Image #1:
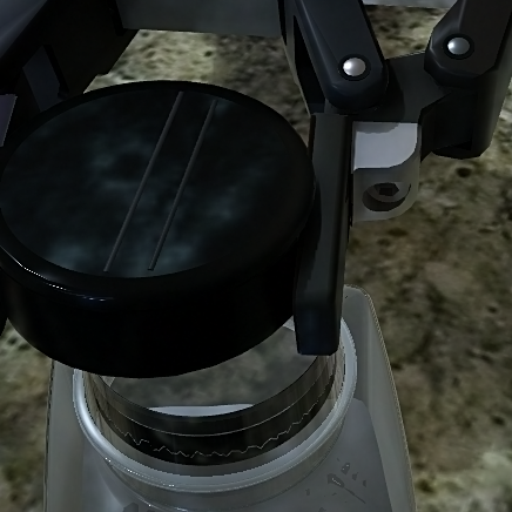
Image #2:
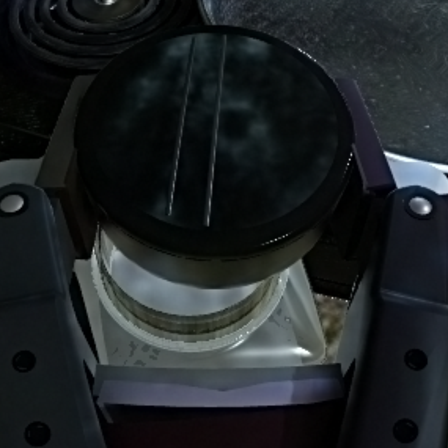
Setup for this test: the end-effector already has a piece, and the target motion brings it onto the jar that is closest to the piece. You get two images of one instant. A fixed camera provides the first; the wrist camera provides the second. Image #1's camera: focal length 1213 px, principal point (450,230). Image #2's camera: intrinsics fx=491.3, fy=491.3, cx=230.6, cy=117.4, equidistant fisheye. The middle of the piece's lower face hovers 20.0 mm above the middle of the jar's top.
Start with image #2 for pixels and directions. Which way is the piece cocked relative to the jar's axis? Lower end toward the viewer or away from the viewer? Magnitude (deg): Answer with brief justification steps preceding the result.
Lower end at (213,171)
10 mm back along its center line: (214,145)
If it were straight, that would be at (214,144)
The difference has a component of 1.4 px toward the viewer
At about 3.94 px/mm, that's 1.4 / 3.94 = 0.4 mm
Its upper end leans asin(0.4 / 10) = 2° that way, so its lower end points away from the viewer
=> Away, 2°

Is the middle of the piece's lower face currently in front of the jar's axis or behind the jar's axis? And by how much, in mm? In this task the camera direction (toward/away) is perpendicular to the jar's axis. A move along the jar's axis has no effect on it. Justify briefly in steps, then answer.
Image #2: lower end at (213,171), jar at (188,228)
Image #1: lower end at (161,259), jar at (208,316)
Let g be the gap along the axis, d the offset away from image #2's camera, and s the offset to the right in image #2
s ≈ 5.7 mm
In image #2 it looks 12.3 mm out along the axis: 0.45 g + 0.89 d - 0.05 s = 12.3
In image #1 it looks 11.3 mm out along the axis: 0.65 g - 0.73 d + 0.2 s = 11.3
Solving: g = 20.1 mm, d = 4.0 mm
=> Behind, 4.0 mm
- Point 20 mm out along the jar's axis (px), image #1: (197,244)
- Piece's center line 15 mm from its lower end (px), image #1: (151,195)
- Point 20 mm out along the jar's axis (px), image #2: (187,186)
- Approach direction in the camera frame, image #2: [-0.05, 0.64, 0.77]
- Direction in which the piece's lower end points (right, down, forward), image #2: [-0.05, 0.61, 0.79]
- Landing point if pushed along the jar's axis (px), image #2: (211,214)
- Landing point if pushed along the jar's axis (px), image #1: (175,331)
